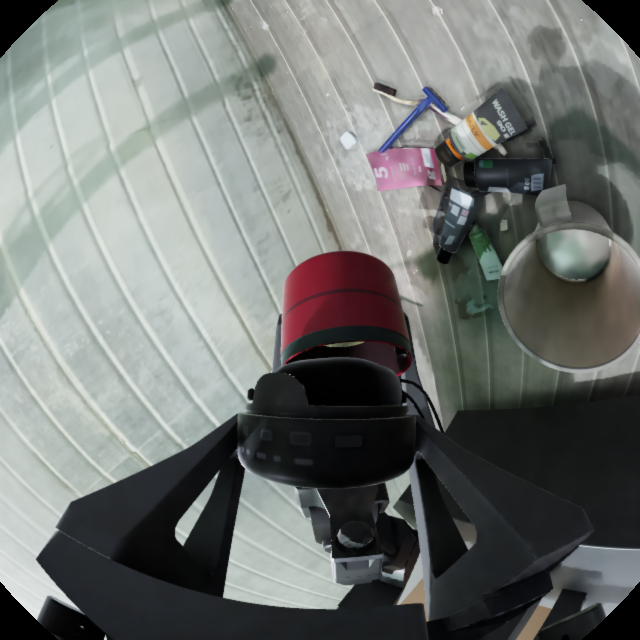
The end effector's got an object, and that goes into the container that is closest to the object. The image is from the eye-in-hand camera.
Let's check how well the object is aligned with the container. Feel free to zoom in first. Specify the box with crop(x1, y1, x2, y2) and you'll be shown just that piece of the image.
crop(110, 120, 480, 490)
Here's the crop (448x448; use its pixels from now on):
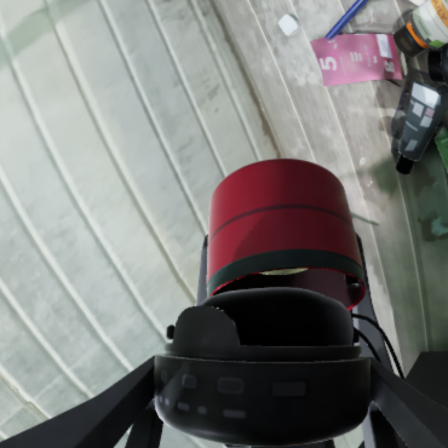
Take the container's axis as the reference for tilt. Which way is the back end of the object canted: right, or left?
It's canted left.
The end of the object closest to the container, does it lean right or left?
It leans right.
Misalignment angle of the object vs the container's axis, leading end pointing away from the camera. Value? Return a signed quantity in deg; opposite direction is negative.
-14
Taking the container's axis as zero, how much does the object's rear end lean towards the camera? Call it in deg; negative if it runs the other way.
-14
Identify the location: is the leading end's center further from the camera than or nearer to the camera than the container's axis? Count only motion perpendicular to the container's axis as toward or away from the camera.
Nearer
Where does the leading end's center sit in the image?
(275, 293)
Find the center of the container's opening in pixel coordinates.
(287, 303)
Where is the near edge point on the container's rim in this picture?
(285, 269)
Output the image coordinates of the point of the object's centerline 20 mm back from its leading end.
(274, 354)
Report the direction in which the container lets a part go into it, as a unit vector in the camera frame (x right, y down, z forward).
[-0.04, -0.85, 0.53]
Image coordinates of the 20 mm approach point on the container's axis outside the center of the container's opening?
(291, 351)
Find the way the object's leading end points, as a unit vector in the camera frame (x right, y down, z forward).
[0.02, -0.95, 0.30]
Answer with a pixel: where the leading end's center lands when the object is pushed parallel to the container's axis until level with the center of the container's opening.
(274, 273)
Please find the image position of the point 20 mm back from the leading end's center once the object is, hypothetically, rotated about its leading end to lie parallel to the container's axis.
(280, 352)
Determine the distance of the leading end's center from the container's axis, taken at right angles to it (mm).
29.0 mm
